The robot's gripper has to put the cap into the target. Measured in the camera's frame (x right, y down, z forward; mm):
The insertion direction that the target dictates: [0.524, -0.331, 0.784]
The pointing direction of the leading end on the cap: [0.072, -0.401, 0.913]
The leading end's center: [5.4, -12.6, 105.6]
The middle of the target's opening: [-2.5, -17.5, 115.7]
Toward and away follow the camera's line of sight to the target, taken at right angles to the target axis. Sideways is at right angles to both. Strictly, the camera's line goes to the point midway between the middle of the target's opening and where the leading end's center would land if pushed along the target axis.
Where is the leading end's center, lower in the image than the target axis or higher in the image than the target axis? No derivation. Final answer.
lower
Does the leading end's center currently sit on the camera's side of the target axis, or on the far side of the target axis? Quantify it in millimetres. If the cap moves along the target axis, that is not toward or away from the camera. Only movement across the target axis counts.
camera's side, 11 mm
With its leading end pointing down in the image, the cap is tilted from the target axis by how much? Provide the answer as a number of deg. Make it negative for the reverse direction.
-13
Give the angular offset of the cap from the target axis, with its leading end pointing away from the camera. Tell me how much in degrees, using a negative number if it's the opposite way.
24
